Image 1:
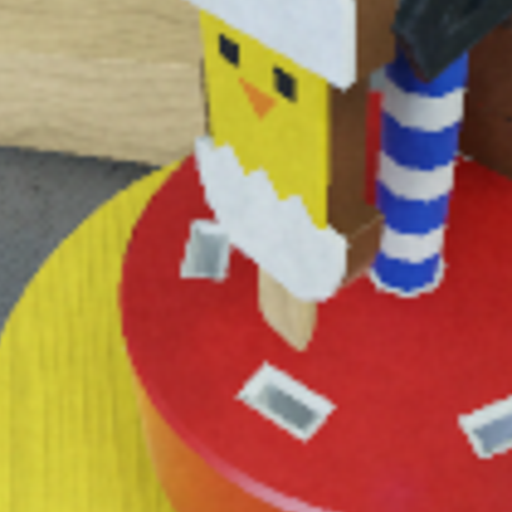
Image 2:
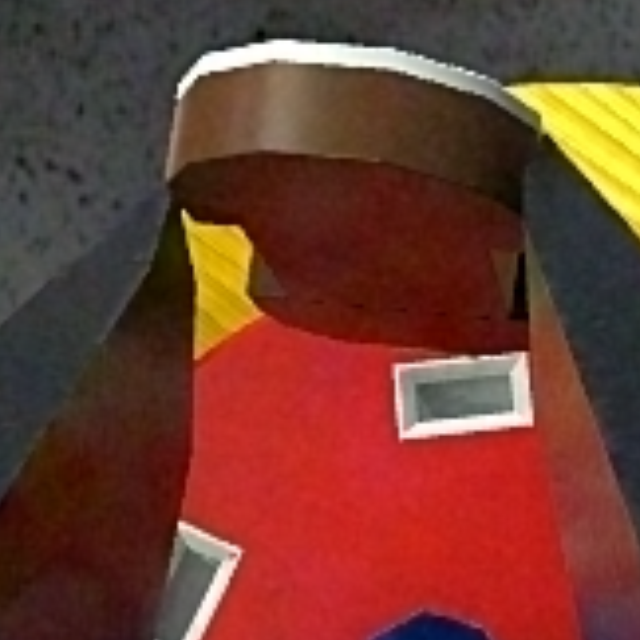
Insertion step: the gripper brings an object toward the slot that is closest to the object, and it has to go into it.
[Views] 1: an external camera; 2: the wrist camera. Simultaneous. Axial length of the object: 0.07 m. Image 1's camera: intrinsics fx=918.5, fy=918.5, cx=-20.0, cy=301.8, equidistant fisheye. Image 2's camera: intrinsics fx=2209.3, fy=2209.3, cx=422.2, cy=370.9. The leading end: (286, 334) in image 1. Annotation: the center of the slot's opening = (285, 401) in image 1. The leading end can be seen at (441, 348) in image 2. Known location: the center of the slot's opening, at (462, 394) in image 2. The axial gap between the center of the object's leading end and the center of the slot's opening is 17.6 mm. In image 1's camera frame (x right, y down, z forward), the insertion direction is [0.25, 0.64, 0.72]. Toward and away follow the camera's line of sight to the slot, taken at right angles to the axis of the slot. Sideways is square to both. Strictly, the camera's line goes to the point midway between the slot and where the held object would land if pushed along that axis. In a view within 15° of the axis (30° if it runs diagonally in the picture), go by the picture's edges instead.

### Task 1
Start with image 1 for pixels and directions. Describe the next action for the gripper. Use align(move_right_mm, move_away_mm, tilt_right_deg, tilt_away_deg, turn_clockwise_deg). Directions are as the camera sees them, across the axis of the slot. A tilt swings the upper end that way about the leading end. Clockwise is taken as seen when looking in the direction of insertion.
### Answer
align(0.1, 0.3, -1, -2, -12)
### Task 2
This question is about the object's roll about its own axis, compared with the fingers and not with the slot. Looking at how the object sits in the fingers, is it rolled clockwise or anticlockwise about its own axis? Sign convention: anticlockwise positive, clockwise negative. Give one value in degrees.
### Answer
-10.4
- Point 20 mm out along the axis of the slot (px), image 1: (286, 321)
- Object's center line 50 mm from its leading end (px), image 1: (281, 31)
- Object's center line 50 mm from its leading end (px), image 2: (370, 191)
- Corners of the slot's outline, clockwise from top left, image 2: (404, 374), (516, 361), (521, 415), (408, 428)
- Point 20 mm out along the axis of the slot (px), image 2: (440, 344)
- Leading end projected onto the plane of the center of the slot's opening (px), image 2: (461, 392)
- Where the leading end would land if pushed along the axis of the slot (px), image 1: (285, 402)
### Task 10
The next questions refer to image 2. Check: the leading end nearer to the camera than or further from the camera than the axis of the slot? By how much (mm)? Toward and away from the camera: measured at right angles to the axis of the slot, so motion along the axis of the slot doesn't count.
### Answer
Further, 0.4 mm
